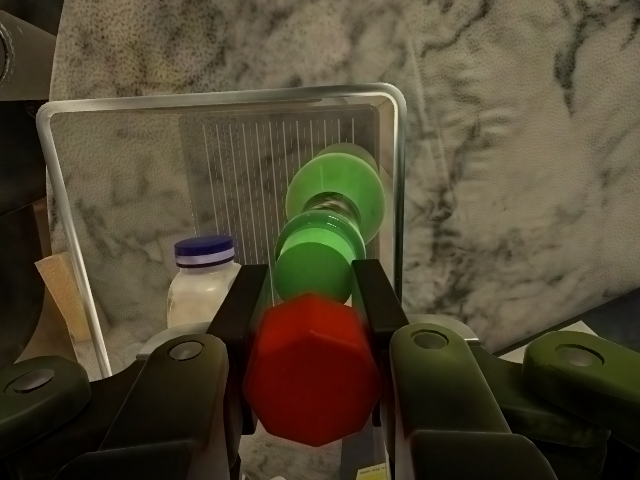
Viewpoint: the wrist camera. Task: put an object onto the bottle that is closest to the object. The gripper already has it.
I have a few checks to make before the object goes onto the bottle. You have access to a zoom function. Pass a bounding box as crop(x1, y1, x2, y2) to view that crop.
crop(210, 180, 450, 420)
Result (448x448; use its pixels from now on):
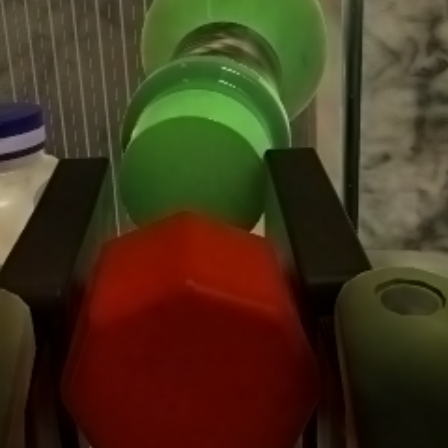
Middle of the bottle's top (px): [192, 187]
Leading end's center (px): [190, 315]
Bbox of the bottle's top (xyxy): [117, 114, 267, 254]
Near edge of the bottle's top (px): [209, 117]
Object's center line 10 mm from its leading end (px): [191, 375]
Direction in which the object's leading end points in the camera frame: [-0.02, -0.30, 0.95]
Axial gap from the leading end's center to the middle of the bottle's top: 28.2 mm
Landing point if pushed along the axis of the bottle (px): [215, 202]

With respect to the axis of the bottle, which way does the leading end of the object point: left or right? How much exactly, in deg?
7 degrees left

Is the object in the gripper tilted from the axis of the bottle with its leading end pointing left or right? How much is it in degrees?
7 degrees left

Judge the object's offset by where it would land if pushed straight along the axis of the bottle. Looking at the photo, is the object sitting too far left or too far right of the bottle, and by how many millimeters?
Too far right, 3.8 mm

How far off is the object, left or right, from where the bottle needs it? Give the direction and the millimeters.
3.8 mm right

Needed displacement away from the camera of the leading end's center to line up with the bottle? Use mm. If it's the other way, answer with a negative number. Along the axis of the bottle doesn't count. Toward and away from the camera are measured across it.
-1.5

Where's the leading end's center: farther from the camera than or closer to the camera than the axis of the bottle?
Farther

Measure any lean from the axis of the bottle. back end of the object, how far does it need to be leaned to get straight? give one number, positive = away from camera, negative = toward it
+2°
